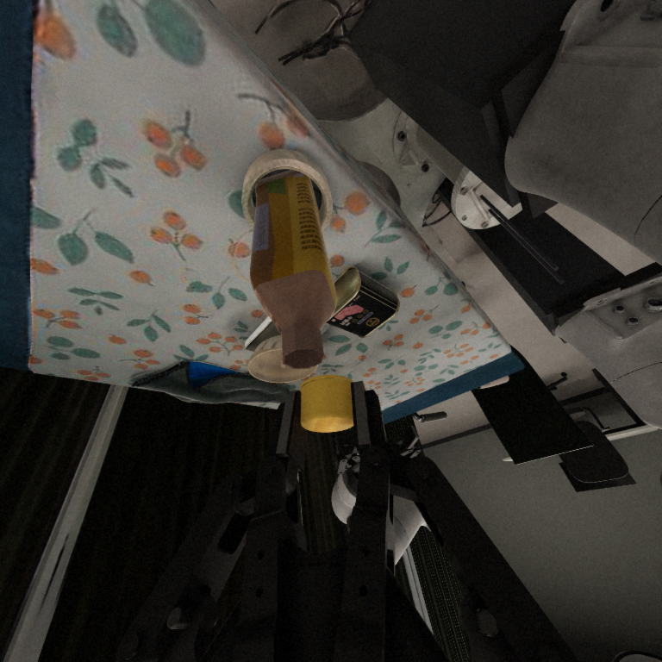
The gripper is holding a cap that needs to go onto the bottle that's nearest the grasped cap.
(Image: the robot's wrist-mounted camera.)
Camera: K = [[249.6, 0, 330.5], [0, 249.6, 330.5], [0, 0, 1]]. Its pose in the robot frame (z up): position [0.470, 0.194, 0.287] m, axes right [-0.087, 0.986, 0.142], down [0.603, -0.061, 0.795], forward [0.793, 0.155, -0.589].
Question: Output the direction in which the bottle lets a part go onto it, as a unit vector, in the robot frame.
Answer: [0.00, 0.00, -1.00]

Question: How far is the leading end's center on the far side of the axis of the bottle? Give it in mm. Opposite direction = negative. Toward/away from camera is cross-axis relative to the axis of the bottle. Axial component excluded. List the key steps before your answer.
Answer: Leading end at [327, 387], bottle at [303, 359]
Gap along the axis ≈ 18.3 mm
Pushed straight on, it lands at [323, 360]
Its miss has a component of 3.8 px farther from the camera
Scale that way ≈ 0.8 px/mm
Offset = 3.8 / 0.8 = 4.7 mm
Answer: +4.7

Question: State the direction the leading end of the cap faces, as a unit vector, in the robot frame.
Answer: [0.00, 0.10, -1.00]

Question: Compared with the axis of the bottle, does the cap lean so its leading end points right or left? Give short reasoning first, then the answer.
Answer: Leading end at [327, 387]
20 mm back along its center line: [328, 421]
If it were straight, that would be at [332, 420]
The difference has a component of 3.6 px left
At about 1.82 px/mm, that's 3.6 / 1.82 = 2.0 mm
Its back end leans asin(2.0 / 20) = 6° that way, so its leading end points right
Answer: Right

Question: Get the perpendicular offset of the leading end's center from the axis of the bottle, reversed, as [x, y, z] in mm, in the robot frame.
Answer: [-3.5, -13.0, 0.0]

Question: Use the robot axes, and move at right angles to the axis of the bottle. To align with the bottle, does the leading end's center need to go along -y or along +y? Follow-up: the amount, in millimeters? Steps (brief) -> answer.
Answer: Move right ≈ -12.7 mm, along [-0.09, 1.00, 0.00]
Move farther from the camera ≈ -4.7 mm, along [1.00, 0.09, 0.00]
y: -12.7 × 1.0 + -4.7 × 0.09 = -13.1 mm
Answer: -y, 13.1 mm

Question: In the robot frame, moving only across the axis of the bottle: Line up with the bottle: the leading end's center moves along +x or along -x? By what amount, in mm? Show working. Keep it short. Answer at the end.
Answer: Move right ≈ -12.7 mm, along [-0.09, 1.00, 0.00]
Move farther from the camera ≈ -4.7 mm, along [1.00, 0.09, 0.00]
x: -12.7 × -0.09 + -4.7 × 1.0 = -3.6 mm
Answer: -x, 3.6 mm

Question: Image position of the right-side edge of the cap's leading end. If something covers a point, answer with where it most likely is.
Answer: [354, 385]

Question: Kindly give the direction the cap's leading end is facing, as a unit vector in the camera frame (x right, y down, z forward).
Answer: [-0.04, -0.80, 0.60]

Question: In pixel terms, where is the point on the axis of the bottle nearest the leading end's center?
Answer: [305, 386]
